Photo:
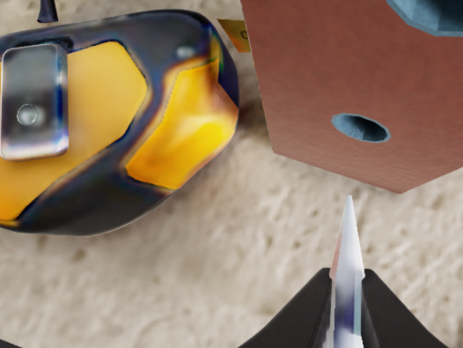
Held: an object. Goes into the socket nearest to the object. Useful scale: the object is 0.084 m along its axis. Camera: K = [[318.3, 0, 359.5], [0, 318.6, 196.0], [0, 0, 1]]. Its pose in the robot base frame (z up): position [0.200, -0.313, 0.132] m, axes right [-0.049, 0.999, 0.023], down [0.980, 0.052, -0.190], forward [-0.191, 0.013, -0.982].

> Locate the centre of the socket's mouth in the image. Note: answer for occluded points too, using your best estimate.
[360, 129]

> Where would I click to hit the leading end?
[349, 195]

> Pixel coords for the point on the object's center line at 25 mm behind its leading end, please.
[345, 313]

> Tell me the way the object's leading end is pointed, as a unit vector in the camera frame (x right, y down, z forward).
[0.02, -0.95, 0.31]

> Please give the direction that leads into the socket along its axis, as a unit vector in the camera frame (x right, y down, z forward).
[0.27, -0.94, 0.19]

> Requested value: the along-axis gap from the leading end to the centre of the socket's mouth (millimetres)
15 mm

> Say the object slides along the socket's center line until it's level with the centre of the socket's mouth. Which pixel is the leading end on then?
[367, 133]

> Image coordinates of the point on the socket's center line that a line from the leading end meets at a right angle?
[342, 192]

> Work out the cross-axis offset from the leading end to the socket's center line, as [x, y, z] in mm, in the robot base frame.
[-0.4, -1.6, 1.6]

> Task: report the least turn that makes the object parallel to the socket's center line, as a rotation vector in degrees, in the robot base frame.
[2, 7, -14]

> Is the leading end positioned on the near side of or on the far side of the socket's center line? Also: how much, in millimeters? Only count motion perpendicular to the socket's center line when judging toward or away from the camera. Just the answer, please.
far side, 1 mm

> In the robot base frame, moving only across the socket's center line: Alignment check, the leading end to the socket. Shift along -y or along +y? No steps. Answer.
-y

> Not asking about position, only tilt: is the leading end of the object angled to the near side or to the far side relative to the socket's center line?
far side

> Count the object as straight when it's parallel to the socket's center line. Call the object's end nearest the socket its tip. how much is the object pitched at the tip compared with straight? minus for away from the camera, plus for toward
-8°

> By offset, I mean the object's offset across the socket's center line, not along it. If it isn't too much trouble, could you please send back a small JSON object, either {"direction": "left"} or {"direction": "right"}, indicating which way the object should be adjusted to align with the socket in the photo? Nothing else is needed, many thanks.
{"direction": "left"}

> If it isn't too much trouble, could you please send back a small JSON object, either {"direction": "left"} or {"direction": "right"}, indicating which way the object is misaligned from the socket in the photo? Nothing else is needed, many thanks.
{"direction": "right"}

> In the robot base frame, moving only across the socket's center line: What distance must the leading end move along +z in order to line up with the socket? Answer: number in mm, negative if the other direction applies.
2

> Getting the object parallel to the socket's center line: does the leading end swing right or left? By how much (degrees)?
right, 14°

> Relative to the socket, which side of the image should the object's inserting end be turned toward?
Right
